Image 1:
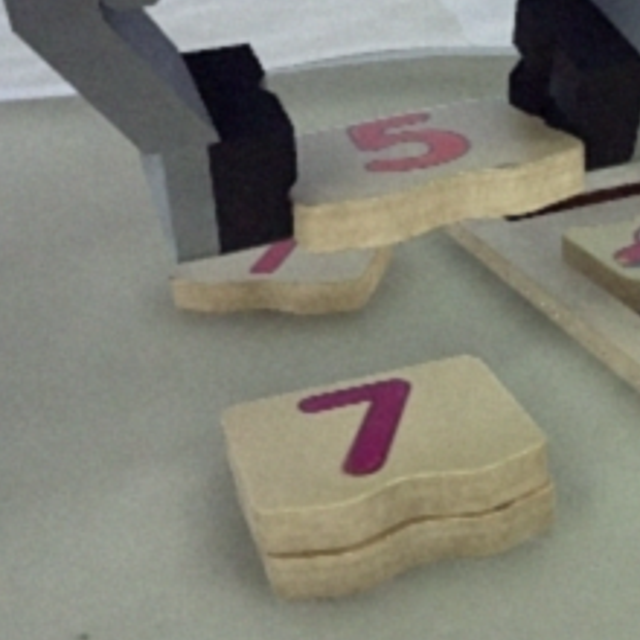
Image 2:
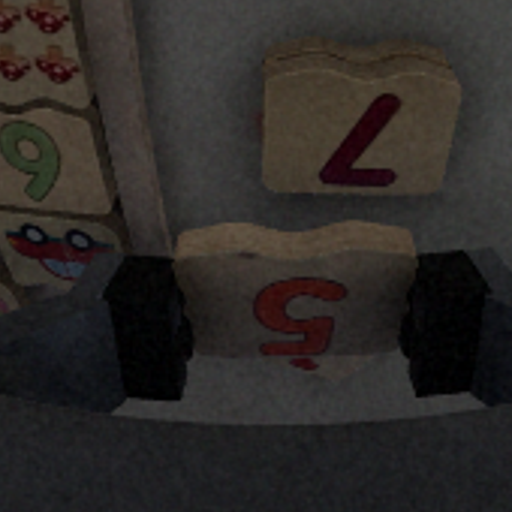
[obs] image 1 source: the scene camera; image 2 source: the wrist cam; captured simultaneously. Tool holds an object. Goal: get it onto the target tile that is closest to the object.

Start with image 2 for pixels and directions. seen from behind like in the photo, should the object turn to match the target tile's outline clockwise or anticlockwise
clockwise
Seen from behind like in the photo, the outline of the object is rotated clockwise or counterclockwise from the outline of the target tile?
counterclockwise
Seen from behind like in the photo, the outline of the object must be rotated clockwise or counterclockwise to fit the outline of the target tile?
clockwise
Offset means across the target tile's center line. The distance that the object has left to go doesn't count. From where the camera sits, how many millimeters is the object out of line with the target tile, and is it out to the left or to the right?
12.5 mm, to the left
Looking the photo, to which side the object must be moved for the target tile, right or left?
Right
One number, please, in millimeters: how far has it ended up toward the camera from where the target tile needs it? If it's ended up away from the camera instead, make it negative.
-11.0 mm
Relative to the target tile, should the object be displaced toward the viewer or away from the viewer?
Toward the viewer
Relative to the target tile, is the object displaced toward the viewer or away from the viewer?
Away from the viewer
